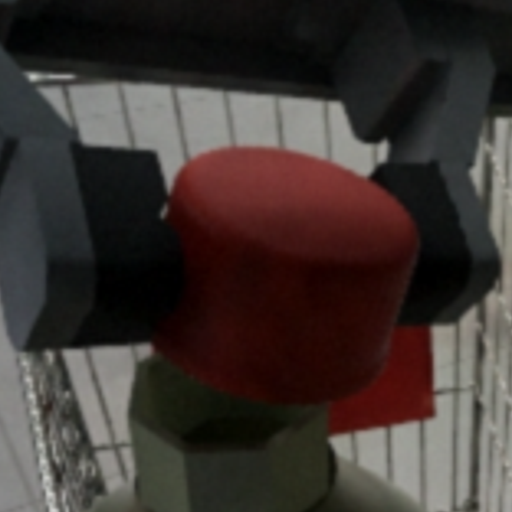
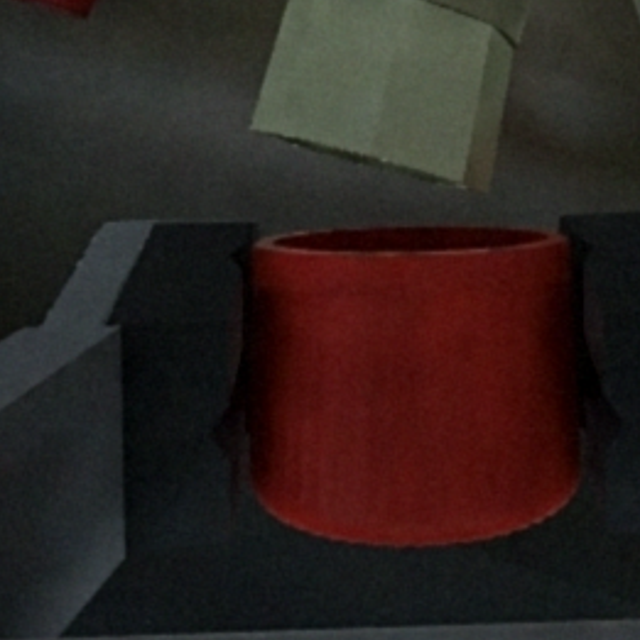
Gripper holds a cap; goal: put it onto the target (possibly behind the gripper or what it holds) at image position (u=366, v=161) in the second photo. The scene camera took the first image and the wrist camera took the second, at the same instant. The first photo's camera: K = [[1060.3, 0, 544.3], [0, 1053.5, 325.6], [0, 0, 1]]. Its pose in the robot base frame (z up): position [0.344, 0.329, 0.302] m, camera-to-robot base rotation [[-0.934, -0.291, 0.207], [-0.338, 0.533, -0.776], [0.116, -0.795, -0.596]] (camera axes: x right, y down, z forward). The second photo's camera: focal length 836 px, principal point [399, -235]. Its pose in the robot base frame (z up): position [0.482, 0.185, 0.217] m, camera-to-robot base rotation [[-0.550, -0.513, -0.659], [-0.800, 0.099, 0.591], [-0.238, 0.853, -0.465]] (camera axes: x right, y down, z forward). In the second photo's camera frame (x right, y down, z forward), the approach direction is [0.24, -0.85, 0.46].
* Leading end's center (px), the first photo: [267, 328]
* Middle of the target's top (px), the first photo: [230, 386]
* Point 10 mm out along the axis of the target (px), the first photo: [225, 322]
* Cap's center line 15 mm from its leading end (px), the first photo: [296, 228]
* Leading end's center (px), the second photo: [410, 237]
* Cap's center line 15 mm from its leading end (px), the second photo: [414, 427]
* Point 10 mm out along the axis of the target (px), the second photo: [339, 270]
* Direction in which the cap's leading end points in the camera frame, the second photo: [-0.02, -0.91, 0.42]
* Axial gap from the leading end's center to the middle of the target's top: 5.6 mm
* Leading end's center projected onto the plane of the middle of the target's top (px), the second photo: [423, 176]
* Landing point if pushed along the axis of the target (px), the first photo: [269, 362]
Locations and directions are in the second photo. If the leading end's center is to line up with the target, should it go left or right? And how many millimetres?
Left, 6.0 mm
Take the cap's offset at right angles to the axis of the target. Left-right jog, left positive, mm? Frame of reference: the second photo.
6.0 mm
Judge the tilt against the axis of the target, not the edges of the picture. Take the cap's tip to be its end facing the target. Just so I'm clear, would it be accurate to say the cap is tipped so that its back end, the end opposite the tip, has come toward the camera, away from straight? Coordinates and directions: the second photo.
No
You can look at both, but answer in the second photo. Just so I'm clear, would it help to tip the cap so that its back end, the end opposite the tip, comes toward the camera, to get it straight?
Yes
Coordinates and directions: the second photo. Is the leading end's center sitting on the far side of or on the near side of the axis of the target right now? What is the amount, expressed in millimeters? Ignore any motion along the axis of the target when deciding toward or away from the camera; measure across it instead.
Near side, 2.2 mm
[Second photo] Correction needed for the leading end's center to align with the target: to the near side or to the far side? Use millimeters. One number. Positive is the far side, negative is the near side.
2.2
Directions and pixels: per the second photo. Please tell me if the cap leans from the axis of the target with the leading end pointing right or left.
Left
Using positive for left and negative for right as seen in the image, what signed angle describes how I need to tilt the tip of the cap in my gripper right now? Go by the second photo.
-15°
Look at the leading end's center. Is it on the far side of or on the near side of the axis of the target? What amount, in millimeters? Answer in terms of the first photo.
Far side, 4.1 mm
